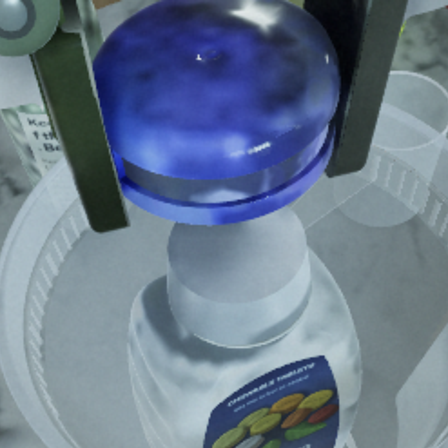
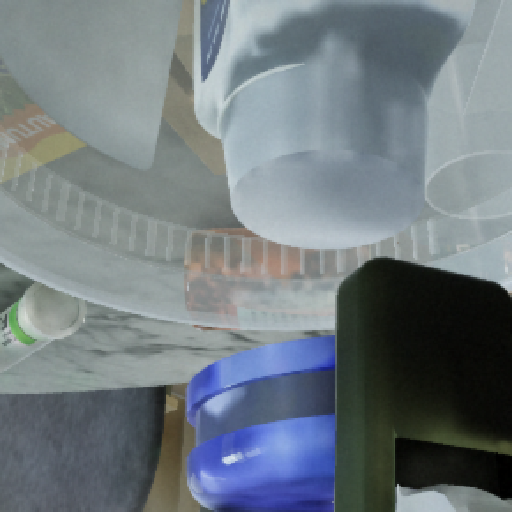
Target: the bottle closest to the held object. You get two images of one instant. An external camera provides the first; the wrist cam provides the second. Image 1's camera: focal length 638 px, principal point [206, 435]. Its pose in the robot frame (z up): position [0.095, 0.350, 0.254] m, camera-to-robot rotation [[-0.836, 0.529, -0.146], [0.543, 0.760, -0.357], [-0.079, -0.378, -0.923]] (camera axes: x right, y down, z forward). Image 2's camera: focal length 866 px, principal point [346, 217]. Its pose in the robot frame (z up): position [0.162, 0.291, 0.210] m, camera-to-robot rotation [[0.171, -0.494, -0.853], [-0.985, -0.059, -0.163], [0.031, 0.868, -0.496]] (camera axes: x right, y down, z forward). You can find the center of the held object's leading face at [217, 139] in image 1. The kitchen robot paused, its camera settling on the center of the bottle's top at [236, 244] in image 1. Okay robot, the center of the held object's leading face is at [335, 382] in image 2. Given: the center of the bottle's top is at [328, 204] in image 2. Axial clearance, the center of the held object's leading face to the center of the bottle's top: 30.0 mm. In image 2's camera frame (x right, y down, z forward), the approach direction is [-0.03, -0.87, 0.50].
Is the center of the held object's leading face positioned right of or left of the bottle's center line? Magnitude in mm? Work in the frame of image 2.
Right, 0.4 mm

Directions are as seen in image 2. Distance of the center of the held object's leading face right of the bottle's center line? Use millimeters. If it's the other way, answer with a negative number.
+0.4

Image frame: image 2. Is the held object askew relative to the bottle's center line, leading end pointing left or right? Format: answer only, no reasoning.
Left

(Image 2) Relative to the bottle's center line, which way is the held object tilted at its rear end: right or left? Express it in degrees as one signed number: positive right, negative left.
+3

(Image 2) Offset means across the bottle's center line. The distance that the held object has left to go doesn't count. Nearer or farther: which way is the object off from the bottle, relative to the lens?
Nearer

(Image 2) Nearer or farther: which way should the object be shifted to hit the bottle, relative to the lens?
Farther

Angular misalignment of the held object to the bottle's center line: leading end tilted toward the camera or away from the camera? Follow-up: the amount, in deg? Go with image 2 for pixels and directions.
Toward, 3°

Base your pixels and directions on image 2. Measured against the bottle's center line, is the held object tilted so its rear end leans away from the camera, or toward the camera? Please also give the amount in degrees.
Away, 3°
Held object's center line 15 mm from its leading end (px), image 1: [211, 56]
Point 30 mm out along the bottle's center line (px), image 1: [230, 132]
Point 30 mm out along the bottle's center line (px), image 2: [332, 389]
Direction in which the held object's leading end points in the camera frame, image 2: [-0.08, -0.89, 0.45]
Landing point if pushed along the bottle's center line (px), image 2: [330, 195]
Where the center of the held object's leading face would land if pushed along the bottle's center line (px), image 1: [225, 250]
